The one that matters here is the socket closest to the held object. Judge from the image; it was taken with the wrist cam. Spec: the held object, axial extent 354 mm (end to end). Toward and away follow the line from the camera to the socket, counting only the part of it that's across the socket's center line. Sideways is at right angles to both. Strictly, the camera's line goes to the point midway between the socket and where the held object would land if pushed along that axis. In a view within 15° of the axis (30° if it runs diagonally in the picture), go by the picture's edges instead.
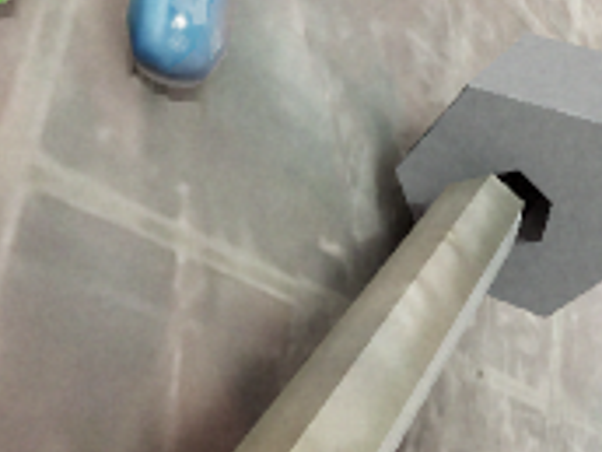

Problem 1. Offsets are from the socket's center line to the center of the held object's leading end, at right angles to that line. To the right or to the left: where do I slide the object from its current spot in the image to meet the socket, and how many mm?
To the right, 4.8 mm
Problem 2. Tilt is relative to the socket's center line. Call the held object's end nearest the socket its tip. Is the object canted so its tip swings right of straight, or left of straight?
Left
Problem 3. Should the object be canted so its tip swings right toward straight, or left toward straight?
Right
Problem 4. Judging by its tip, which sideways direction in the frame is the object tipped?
Left
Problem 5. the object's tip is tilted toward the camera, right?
no
